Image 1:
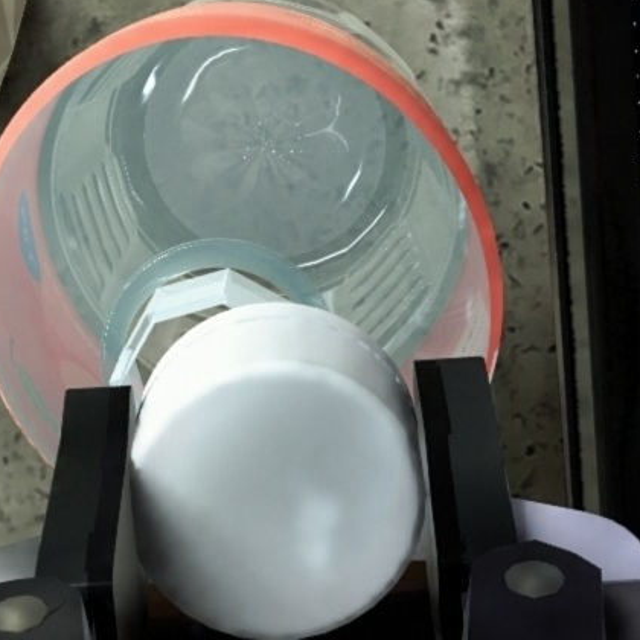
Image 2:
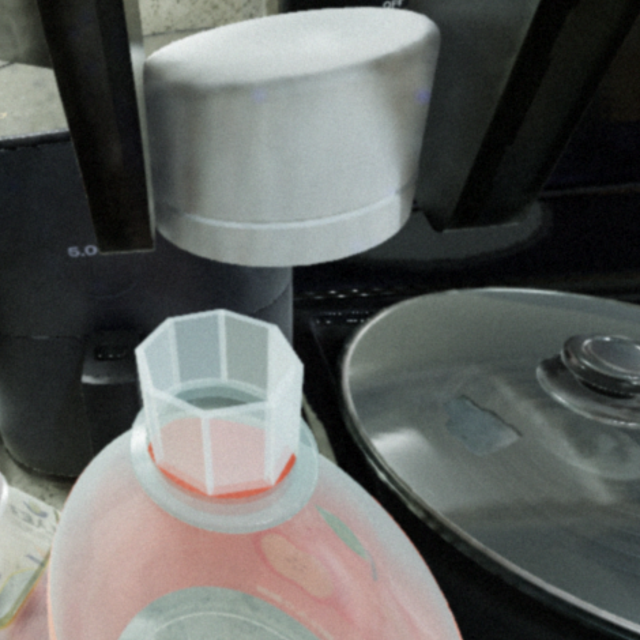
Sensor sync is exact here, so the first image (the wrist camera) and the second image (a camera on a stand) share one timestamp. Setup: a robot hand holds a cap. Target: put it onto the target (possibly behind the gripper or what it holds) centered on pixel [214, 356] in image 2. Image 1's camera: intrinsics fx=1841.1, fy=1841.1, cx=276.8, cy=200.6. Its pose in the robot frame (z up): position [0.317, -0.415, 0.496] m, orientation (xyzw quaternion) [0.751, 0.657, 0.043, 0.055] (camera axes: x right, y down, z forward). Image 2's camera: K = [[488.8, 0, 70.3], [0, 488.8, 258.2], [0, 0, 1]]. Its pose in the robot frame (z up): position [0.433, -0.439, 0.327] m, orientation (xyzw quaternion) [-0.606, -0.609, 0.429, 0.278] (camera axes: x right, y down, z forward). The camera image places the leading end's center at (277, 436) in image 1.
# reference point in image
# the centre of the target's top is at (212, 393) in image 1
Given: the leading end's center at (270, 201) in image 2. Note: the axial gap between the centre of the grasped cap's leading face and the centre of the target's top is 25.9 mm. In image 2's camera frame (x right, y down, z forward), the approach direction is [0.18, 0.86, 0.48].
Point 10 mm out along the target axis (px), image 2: (211, 305)
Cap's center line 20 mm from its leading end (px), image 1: (271, 504)
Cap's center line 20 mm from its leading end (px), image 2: (270, 42)
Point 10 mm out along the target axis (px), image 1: (209, 413)
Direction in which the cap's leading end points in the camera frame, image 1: [0.03, -0.21, 0.98]
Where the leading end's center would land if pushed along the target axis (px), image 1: (278, 381)
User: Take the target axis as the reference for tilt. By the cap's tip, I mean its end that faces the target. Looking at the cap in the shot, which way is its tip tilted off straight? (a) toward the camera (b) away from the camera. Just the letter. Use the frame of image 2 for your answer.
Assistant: b
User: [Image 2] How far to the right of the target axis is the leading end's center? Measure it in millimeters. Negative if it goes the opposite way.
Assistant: +8.2
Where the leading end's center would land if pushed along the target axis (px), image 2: (268, 351)
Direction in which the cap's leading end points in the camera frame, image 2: [0.22, 0.82, 0.53]
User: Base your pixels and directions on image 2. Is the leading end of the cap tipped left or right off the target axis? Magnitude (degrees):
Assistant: Right, 0.9°
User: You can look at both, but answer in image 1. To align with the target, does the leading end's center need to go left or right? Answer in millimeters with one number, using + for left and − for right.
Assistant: +8.2
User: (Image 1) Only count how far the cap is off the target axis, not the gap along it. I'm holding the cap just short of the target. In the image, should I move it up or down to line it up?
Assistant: down
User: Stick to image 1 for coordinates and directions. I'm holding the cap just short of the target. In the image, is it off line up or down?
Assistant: up
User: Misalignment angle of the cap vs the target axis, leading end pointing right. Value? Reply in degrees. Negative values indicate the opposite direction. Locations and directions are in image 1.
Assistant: +1.0
